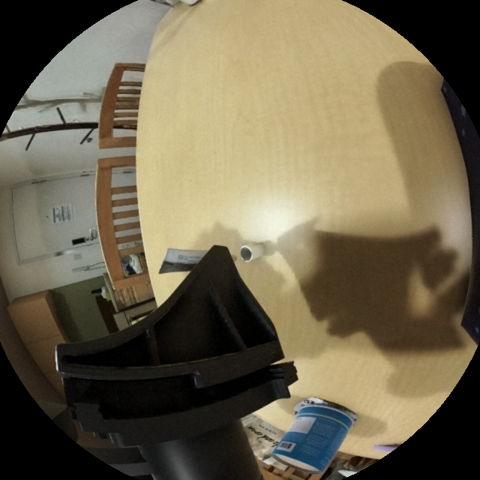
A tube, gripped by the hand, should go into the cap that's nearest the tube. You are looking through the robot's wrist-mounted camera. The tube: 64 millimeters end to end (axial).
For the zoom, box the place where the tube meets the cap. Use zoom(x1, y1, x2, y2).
zoom(190, 190, 290, 290)
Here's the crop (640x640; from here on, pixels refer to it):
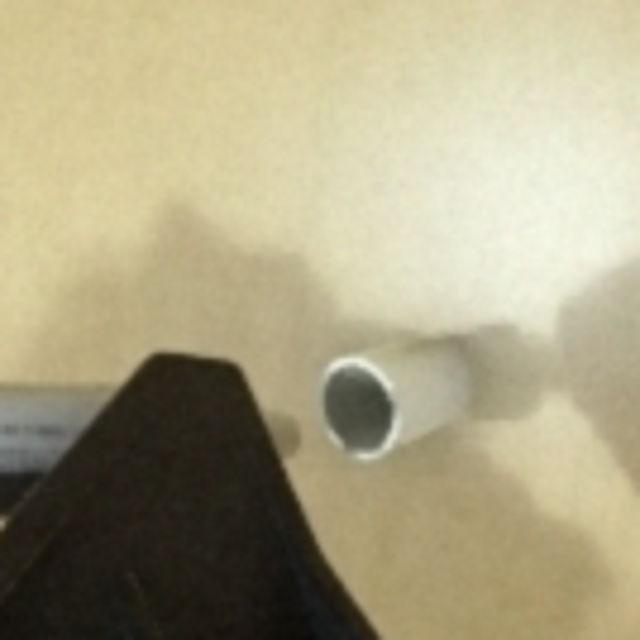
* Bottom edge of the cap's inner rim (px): [373, 451]
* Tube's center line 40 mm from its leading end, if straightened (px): [37, 525]
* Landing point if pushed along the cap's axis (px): [355, 410]
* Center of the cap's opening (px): [357, 408]
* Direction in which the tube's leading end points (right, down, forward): [0.69, 0.02, 0.72]

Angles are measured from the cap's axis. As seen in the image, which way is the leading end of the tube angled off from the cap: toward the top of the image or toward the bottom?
bottom

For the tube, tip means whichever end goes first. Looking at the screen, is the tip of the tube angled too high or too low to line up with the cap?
Too low
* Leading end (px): [285, 436]
